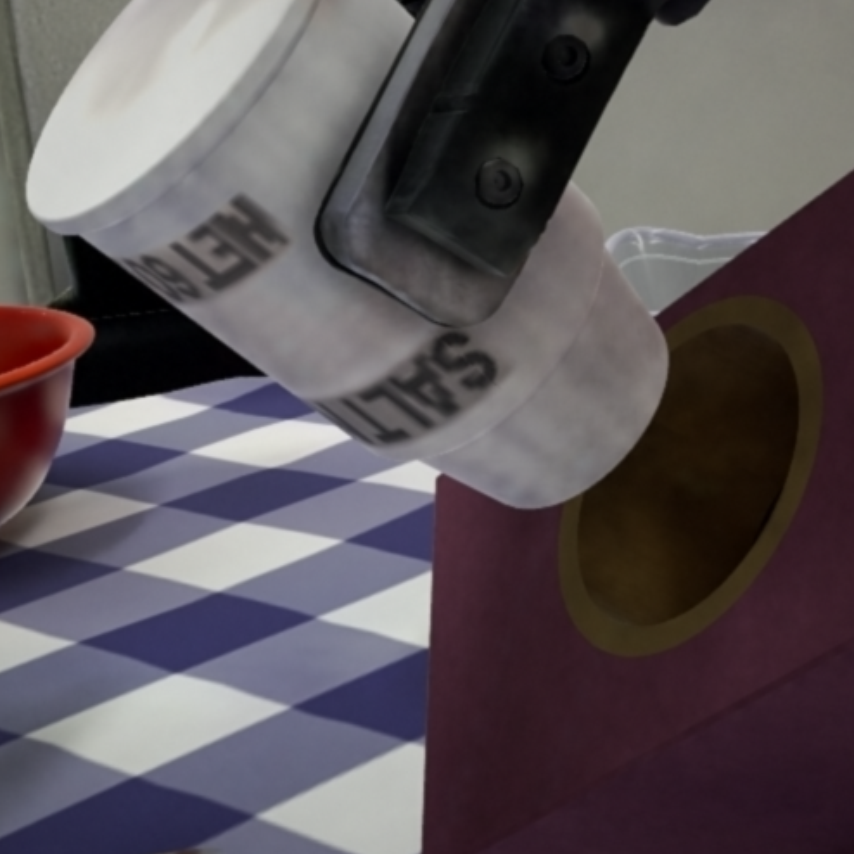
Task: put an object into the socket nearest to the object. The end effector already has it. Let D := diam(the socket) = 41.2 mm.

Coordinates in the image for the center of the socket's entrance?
[682, 473]
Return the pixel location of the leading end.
[586, 419]
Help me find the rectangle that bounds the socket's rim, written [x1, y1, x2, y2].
[577, 323, 799, 625]
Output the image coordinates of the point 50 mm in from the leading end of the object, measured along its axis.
[300, 169]
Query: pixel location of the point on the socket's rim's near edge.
[770, 517]
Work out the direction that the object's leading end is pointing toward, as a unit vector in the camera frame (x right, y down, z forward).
[0.67, 0.55, 0.51]
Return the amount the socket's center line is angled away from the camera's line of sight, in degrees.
56°
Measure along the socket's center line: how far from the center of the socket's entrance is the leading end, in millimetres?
15.7 mm
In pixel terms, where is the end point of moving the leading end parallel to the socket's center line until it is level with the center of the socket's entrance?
[680, 467]
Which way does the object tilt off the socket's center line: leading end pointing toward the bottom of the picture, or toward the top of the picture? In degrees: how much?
Down, 12°
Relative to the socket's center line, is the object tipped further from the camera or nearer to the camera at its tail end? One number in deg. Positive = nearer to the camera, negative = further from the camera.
1
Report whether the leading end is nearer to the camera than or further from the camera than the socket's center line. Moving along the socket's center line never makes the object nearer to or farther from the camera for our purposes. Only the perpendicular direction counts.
Further
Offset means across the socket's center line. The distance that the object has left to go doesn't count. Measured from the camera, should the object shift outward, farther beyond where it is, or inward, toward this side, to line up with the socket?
Inward
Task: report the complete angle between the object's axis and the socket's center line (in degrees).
12°
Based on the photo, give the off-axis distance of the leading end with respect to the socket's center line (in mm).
1.1 mm
